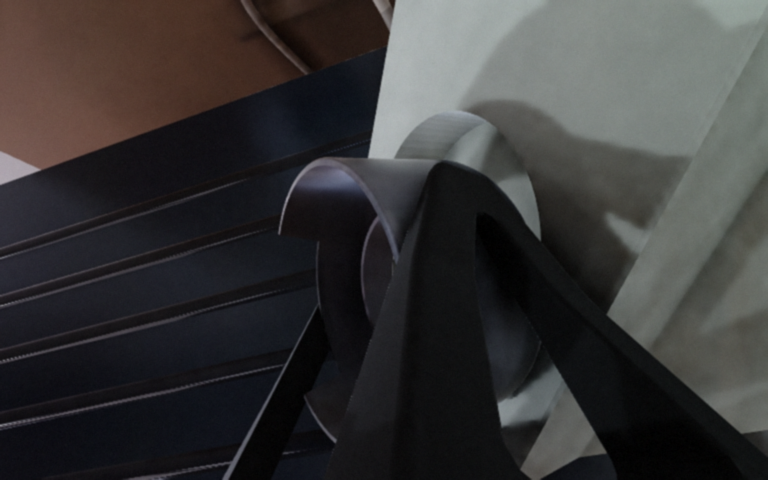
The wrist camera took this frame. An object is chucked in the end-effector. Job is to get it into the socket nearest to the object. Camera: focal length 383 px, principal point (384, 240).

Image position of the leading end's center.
(437, 283)

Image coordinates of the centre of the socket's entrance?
(438, 236)

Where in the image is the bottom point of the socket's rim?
(452, 358)

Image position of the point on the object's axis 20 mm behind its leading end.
(381, 292)

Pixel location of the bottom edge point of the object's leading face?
(453, 404)

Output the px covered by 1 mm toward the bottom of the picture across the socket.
3.2

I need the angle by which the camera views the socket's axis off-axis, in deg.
52

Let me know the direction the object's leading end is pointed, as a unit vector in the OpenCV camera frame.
[0.83, -0.07, 0.56]

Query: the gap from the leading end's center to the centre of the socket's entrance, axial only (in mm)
3.8

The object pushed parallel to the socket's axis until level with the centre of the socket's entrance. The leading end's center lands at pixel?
(447, 281)

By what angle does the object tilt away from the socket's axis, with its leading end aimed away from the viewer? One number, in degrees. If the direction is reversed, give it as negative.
+4

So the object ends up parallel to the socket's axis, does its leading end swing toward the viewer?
yes

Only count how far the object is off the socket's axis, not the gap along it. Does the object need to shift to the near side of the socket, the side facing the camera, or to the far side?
far

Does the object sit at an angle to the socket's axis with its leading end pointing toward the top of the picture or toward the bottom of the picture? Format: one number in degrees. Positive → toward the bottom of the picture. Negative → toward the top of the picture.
-1
